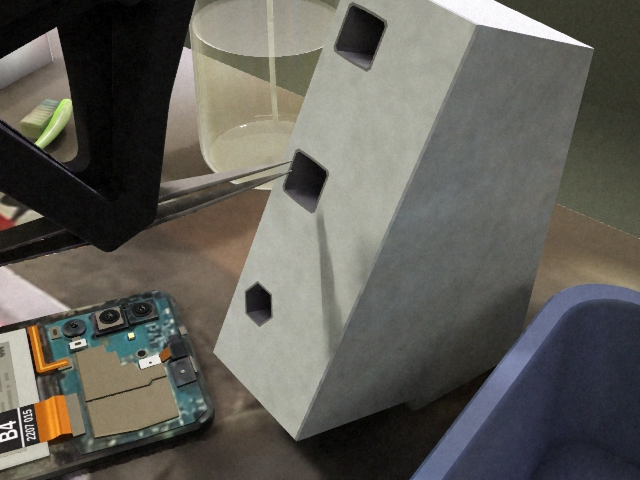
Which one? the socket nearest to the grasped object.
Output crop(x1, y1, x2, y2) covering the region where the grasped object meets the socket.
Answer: crop(190, 100, 360, 270)
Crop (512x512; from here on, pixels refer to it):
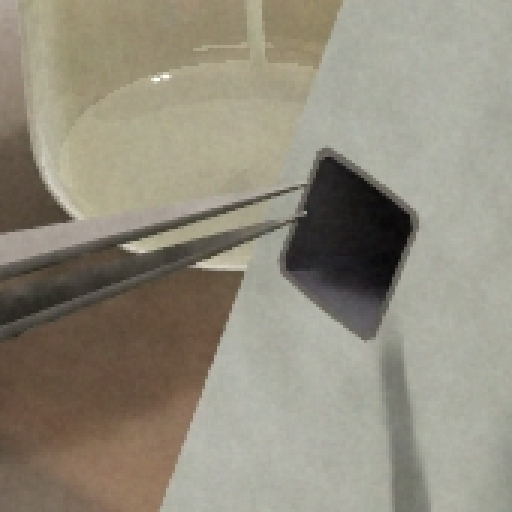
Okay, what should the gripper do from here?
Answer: Swing the grasped object's tail end 12° up in the image and 6° toward the camera, pivoting on its leading end. Twist it 12° clockwise, as seen from its tail end. Shift the grasped object 0.4 cm down in the image and 0.2 cm away from the camera. Then push it straight in.
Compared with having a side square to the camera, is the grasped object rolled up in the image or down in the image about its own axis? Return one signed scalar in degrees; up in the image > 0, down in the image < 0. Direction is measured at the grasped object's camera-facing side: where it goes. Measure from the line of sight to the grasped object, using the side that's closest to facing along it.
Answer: -27
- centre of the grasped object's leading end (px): (306, 198)
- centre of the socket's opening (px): (346, 243)
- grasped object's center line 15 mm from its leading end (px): (176, 236)
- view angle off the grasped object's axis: 52°
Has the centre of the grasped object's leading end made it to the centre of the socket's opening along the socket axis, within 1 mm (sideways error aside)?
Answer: no
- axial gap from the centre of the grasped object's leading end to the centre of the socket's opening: 0.7 cm
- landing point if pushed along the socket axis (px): (361, 197)
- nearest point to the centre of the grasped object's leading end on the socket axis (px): (292, 245)
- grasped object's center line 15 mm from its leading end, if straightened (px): (183, 200)
